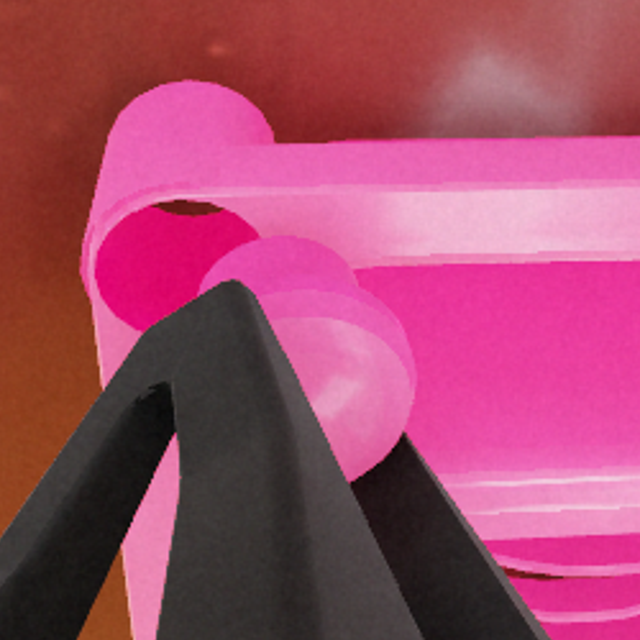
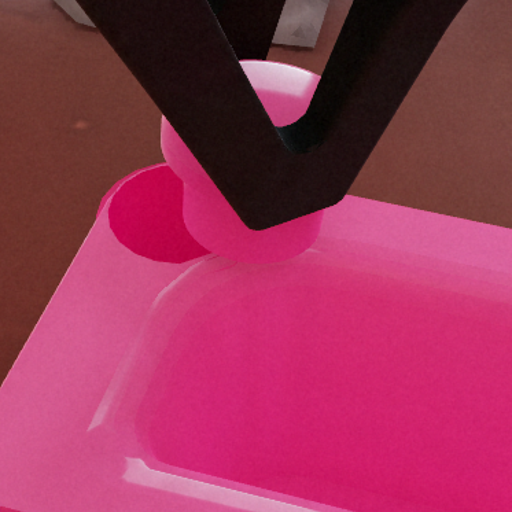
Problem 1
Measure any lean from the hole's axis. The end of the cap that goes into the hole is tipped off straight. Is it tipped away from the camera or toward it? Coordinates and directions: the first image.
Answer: away

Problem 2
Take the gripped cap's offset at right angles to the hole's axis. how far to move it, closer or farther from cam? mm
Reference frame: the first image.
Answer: closer, 2.0 mm

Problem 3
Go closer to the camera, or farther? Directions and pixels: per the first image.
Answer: Closer.

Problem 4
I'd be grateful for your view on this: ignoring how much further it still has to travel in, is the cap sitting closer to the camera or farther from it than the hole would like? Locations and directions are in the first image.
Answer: farther

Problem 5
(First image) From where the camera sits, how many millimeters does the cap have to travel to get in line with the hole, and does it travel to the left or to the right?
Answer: 12.8 mm, to the left

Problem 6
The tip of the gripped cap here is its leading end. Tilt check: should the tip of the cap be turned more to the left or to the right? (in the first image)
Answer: right

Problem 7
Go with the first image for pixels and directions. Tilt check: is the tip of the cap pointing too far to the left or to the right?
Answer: left
